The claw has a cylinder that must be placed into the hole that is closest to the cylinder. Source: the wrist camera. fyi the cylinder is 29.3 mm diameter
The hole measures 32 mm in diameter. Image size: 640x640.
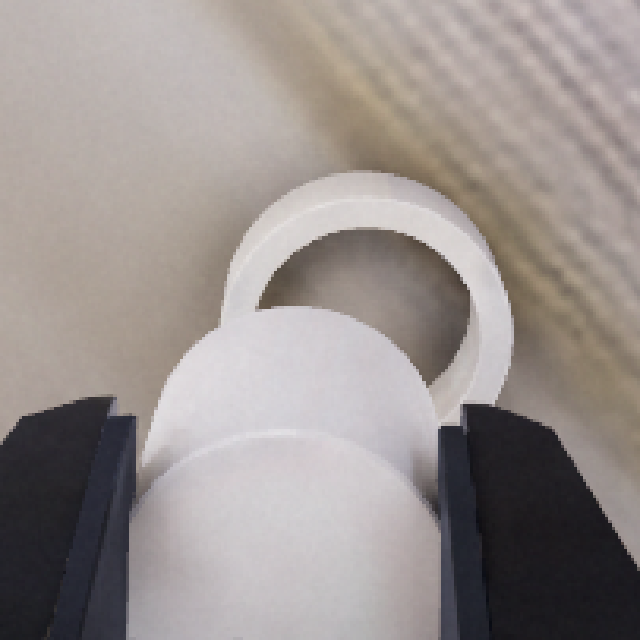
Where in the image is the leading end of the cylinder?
(296, 443)
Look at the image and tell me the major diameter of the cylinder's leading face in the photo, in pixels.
286
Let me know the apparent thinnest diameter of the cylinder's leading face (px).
270
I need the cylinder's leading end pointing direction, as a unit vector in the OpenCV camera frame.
[0.02, -0.15, 0.99]
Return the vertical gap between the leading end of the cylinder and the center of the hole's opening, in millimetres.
61
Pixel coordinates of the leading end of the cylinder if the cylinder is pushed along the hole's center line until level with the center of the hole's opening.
(300, 260)
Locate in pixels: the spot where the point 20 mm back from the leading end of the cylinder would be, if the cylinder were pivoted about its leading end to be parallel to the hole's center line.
(293, 537)
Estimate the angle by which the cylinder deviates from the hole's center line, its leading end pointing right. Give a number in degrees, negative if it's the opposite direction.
1
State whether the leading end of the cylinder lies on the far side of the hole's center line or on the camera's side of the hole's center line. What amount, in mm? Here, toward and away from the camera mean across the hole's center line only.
12 mm to the camera's side
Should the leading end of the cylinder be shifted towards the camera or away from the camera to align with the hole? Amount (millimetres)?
12 mm away
